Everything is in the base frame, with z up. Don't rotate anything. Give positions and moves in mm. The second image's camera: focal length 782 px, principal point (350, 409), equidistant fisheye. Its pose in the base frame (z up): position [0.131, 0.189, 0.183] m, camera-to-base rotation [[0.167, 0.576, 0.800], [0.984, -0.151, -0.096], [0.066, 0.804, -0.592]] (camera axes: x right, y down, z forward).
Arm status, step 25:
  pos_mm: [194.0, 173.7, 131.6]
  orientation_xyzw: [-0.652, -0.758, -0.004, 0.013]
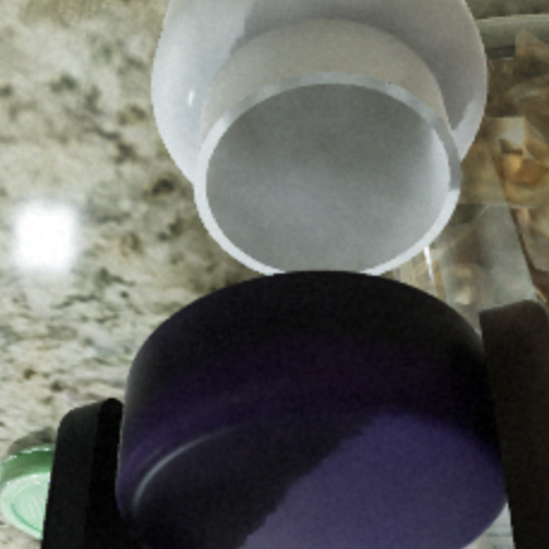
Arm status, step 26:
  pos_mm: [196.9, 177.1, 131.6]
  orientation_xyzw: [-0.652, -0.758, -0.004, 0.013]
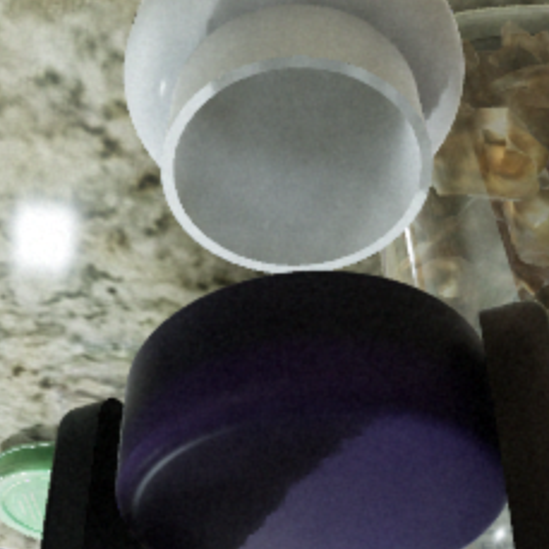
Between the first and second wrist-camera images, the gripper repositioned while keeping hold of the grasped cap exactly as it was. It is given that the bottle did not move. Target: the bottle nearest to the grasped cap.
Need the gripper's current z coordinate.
131.6
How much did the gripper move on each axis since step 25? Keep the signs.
[2.9, 3.4, 0.0]
